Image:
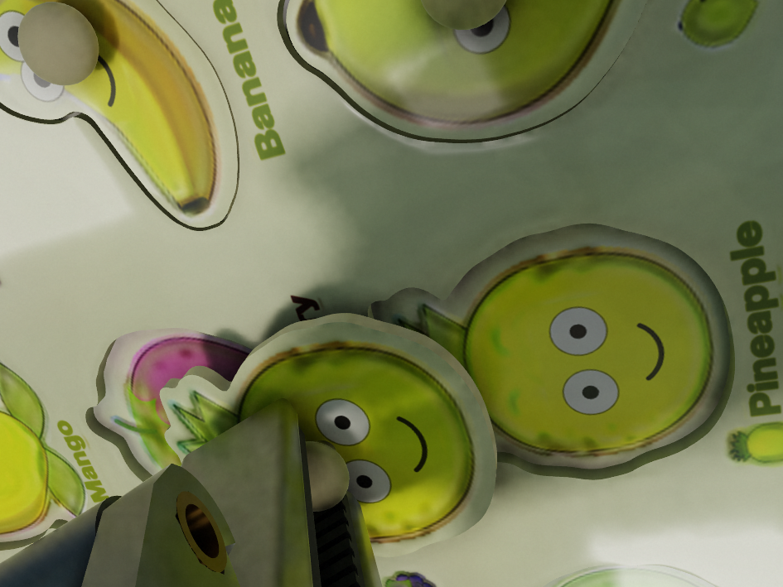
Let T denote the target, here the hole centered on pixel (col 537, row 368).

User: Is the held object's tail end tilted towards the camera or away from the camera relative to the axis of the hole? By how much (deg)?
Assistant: Away, 0.5°
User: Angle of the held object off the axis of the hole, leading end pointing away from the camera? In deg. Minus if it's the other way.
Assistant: -0.5
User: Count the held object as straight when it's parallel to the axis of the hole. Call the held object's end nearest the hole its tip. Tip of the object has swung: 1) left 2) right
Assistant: 2
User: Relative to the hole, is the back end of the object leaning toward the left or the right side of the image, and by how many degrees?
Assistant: Toward the left side, 1.7 degrees
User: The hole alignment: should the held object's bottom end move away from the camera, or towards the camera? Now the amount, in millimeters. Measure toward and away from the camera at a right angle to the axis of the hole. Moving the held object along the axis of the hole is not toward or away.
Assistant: Towards, 18.8 mm
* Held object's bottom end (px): (324, 444)
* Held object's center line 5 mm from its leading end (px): (316, 461)
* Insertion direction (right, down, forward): [0.21, -0.42, 0.88]
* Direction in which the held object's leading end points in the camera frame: [0.24, -0.42, 0.88]
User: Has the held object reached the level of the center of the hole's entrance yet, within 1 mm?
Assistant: No
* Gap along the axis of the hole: 11.3 mm
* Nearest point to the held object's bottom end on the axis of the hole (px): (538, 403)
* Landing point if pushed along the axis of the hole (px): (338, 409)
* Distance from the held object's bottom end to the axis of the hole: 39.9 mm
